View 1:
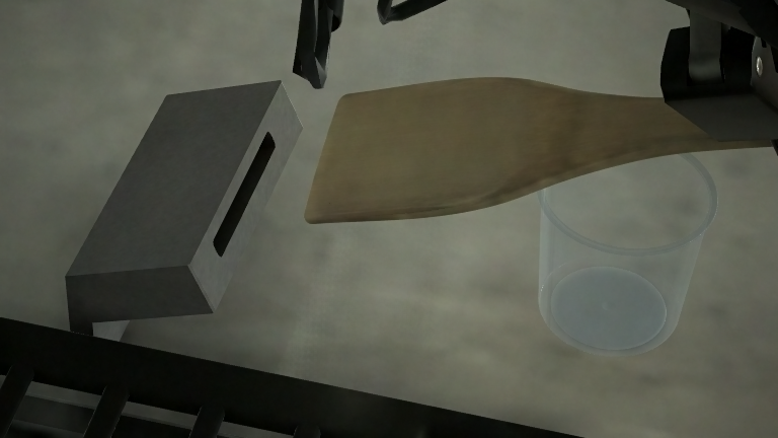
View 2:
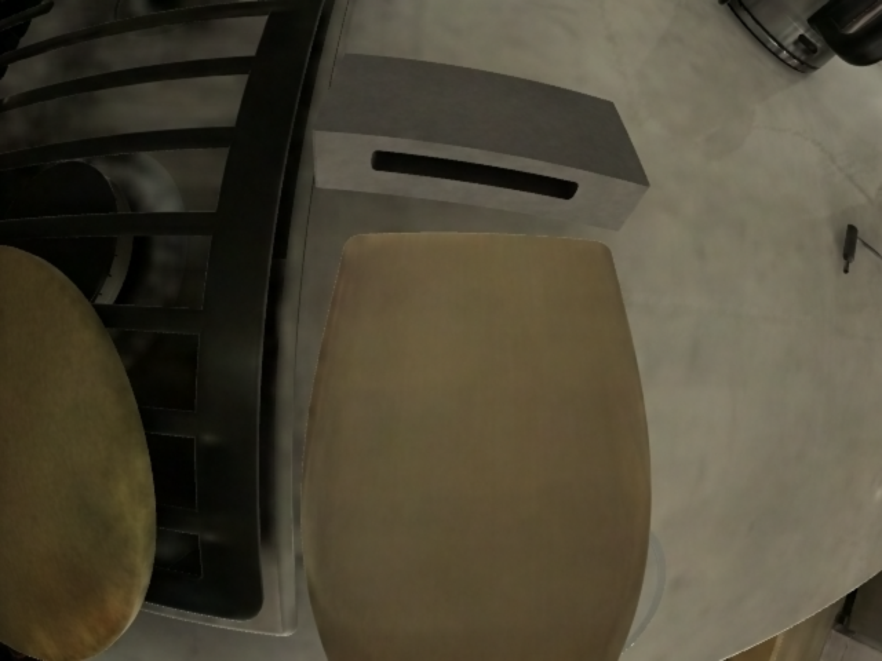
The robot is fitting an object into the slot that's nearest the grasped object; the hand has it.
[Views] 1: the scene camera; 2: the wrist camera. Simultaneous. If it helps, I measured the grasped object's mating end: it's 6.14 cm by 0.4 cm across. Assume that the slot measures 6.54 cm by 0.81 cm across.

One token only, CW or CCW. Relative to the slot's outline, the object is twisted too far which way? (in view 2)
CCW
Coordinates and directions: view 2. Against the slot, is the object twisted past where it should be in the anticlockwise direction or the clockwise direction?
anticlockwise
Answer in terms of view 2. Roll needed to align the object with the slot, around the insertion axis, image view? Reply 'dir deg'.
cw 11
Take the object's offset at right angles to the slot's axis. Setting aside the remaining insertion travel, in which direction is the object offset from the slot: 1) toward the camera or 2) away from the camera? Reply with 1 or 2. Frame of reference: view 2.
1
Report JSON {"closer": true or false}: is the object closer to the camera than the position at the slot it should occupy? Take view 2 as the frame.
{"closer": true}
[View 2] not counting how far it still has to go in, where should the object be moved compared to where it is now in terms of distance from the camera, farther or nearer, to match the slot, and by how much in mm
farther, 15.9 mm
